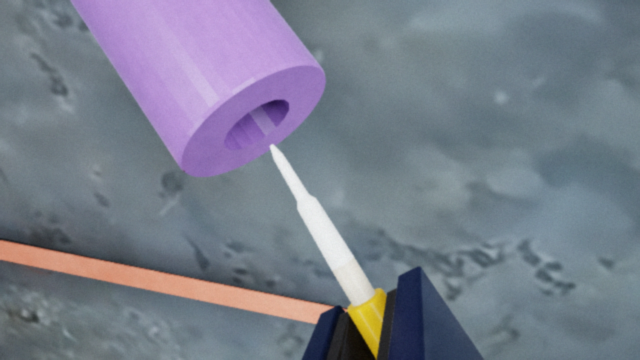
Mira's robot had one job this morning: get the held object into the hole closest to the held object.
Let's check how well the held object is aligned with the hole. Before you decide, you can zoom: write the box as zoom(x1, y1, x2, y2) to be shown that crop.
zoom(110, 20, 410, 320)
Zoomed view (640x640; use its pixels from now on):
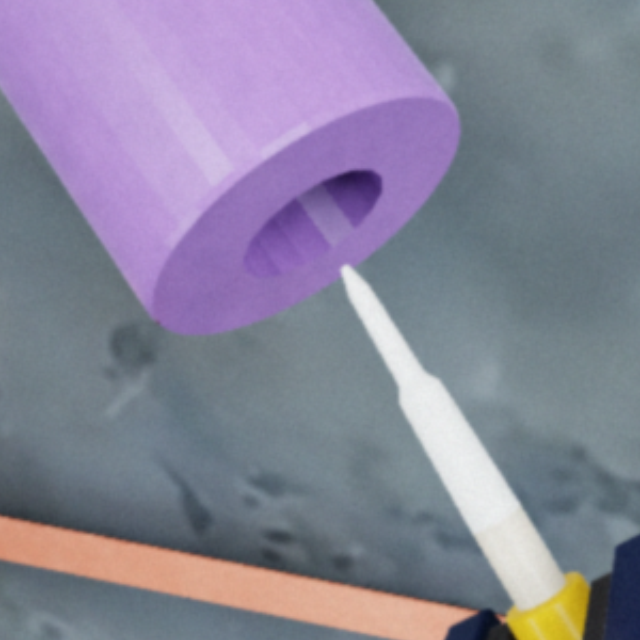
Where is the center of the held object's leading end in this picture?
(344, 266)
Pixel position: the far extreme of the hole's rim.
(331, 248)
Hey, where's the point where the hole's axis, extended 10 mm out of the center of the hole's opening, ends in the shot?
(392, 333)
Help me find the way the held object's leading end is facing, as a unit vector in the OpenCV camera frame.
[-0.52, -0.86, 0.03]
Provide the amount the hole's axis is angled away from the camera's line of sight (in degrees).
68°
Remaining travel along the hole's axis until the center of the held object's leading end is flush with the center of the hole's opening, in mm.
5 mm
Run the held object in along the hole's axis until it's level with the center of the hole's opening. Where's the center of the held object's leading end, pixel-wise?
(304, 211)
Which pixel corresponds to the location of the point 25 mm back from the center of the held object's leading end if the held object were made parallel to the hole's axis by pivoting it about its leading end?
(564, 573)
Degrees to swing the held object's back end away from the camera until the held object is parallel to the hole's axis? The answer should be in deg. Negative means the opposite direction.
-11
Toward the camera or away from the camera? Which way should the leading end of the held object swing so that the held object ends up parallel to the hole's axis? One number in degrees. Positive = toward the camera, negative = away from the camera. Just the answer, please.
-11
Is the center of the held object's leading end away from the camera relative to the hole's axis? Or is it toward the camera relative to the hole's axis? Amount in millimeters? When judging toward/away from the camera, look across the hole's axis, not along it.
Toward, 3 mm
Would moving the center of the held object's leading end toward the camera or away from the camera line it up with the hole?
Away
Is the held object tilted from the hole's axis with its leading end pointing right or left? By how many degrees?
Right, 5°
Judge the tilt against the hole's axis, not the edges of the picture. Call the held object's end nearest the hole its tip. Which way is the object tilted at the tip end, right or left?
Right
